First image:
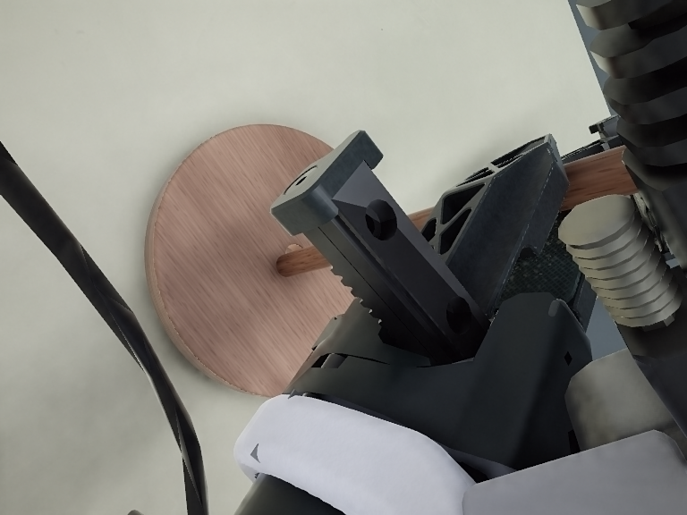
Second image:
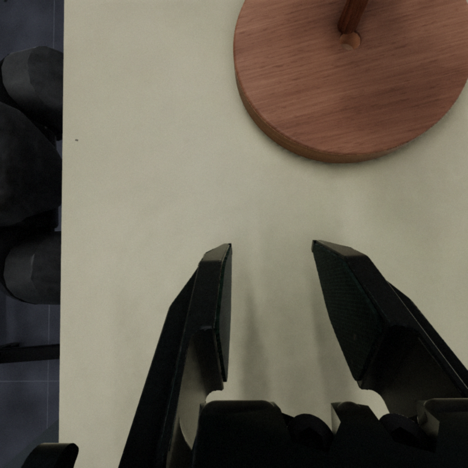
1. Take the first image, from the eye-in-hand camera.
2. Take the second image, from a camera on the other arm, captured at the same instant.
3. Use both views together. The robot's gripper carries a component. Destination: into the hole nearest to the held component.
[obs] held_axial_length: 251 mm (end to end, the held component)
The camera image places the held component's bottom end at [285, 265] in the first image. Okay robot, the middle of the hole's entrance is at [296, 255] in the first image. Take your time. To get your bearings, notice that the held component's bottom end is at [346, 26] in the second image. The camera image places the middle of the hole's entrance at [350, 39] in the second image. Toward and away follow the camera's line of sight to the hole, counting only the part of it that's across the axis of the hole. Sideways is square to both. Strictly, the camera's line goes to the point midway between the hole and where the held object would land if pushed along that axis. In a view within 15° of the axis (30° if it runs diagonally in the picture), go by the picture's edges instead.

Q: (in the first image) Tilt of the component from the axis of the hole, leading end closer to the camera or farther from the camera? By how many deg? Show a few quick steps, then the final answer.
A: Leading end at [285, 265]
50 mm back along its center line: [343, 249]
If it were straight, that would be at [345, 248]
The difference has a component of 2.0 px closer to the camera
At about 1.78 px/mm, that's 2.0 / 1.78 = 1.1 mm
Its back end leans asin(1.1 / 50) = 1° that way, so its leading end points farther from the camera
Answer: farther, 1°

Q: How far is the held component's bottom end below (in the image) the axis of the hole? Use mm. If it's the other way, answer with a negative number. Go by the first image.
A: 3.5

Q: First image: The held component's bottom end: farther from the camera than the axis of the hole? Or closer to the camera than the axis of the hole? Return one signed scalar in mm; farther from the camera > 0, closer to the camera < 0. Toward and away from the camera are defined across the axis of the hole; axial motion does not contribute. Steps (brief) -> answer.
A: The first image: leading end at [285, 265], hole at [296, 255]
The second image: leading end at [346, 26], hole at [350, 39]
Let g be the gap along the axis, d the offset away from the first image's camera, and s the offset downward in the first image
s ≈ 3.5 mm
In the first image it looks -6.7 mm out along the axis: 0.56 g + 0.83 d - 0.01 s = -6.7
In the second image it looks 5.1 mm out along the axis: 0.71 g - 0.68 d - 0.19 s = 5.1
Solving: g = 0.3 mm, d = -8.2 mm
Answer: -8.2

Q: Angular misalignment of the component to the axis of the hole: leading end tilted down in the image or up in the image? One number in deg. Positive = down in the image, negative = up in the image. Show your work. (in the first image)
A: Leading end at [285, 265]
50 mm back along its center line: [343, 249]
If it were straight, that would be at [345, 248]
The difference has a component of 0.7 px down in the image
At about 2.3 px/mm, that's 0.7 / 2.3 = 0.3 mm
Its back end leans asin(0.3 / 50) = 0° that way
Answer: 0
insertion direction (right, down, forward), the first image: [-0.61, 0.16, 0.77]
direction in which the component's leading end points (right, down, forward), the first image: [-0.60, 0.15, 0.79]
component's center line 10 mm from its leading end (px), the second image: [353, 9]
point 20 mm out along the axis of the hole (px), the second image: [365, 6]
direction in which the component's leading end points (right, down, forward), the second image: [0.07, 0.10, 0.99]
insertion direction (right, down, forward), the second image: [0.07, 0.07, 0.99]
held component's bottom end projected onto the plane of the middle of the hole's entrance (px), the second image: [346, 26]
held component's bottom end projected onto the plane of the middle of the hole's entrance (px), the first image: [285, 265]
